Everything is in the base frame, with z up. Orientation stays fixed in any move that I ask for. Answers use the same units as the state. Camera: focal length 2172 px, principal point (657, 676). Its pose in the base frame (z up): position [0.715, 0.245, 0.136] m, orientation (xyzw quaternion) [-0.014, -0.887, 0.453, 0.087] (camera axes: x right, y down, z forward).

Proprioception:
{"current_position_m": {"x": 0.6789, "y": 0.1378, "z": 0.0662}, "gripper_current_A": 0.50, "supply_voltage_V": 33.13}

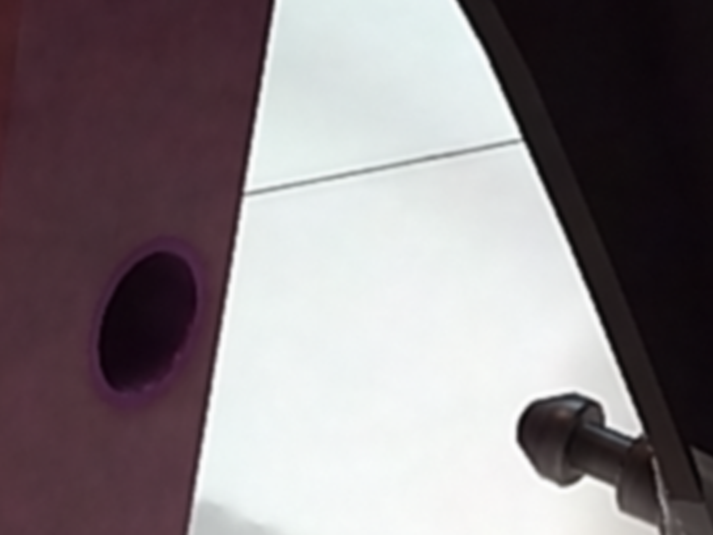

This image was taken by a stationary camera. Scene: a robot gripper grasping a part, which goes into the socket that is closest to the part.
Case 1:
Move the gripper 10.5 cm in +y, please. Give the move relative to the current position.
{"x": 0.0000, "y": 0.1050, "z": 0.0000}
